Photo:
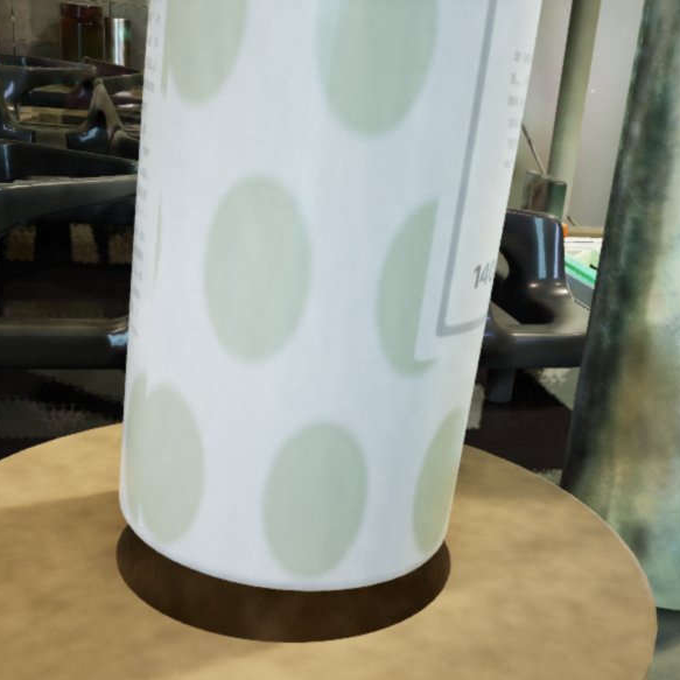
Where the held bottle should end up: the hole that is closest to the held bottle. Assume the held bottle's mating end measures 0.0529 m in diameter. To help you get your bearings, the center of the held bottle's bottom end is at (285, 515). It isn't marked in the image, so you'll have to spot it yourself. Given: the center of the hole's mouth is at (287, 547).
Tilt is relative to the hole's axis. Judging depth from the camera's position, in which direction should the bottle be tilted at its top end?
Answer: Toward the camera's position

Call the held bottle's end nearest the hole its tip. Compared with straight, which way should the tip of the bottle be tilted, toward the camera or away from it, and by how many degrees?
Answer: Away from the camera, 2°

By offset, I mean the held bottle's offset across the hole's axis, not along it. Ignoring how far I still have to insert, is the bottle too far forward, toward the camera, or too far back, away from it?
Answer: It's too far back.

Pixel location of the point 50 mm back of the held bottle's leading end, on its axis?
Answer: (322, 209)

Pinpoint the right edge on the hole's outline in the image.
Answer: (450, 554)

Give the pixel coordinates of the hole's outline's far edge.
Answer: (291, 476)

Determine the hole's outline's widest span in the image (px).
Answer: 335 px

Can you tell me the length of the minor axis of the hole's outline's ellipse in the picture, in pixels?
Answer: 165 px

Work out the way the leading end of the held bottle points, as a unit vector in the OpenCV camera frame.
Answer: [-0.16, 0.92, 0.36]

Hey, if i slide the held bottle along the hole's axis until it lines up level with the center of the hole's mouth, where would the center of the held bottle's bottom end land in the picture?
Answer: (284, 537)
